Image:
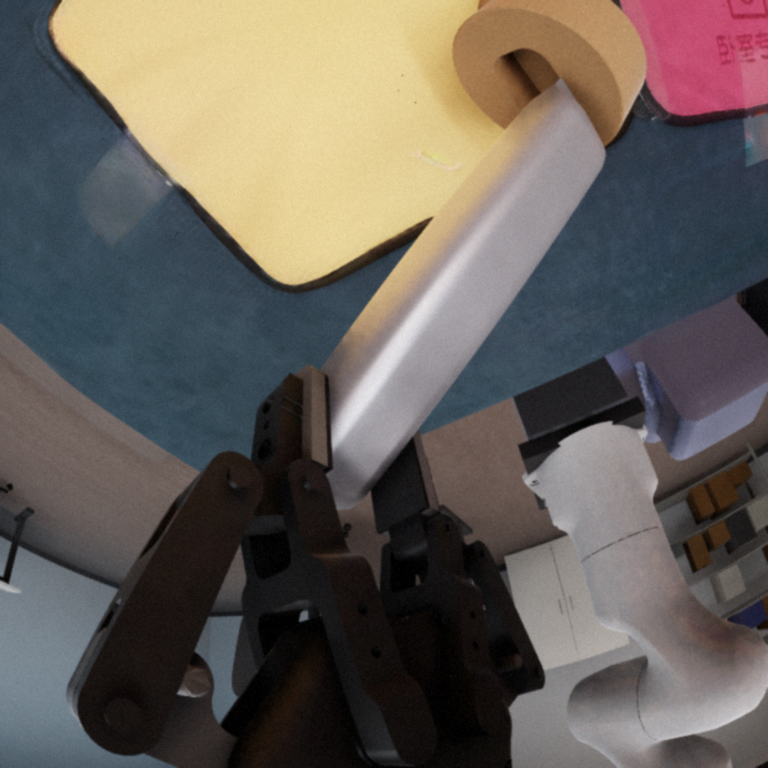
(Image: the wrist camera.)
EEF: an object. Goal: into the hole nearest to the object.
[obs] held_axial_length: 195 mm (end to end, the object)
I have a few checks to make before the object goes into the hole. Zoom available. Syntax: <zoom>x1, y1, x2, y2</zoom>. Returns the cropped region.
<zoom>358, 0, 768, 410</zoom>
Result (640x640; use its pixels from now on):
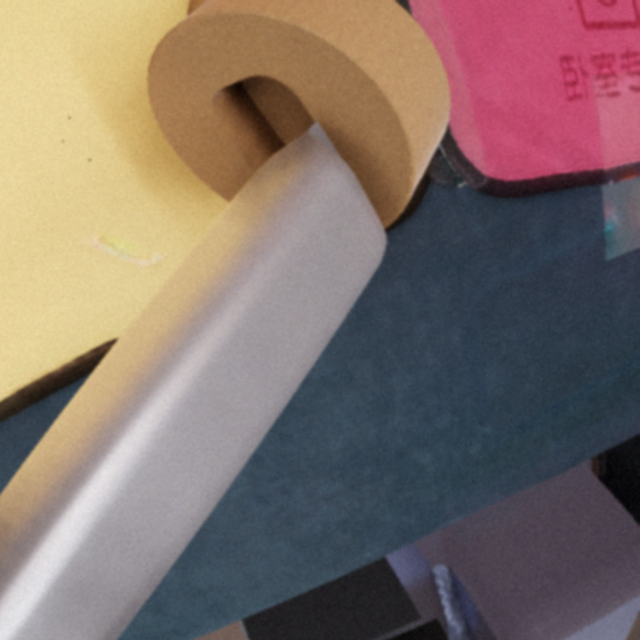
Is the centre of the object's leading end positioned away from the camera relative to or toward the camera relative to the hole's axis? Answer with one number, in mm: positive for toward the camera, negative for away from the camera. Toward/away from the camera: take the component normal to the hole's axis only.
+8
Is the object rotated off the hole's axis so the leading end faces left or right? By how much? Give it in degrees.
2 degrees right
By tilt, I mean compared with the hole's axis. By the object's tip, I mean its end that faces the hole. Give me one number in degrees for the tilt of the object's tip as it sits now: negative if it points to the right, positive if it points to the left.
-2°
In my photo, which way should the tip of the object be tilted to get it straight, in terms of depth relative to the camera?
Away from the camera
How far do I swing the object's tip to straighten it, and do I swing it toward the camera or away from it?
3°, away from the camera
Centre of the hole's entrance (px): (273, 135)
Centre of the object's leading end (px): (350, 174)
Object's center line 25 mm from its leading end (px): (311, 227)
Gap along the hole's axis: 3 mm
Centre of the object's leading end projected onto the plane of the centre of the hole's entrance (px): (354, 168)
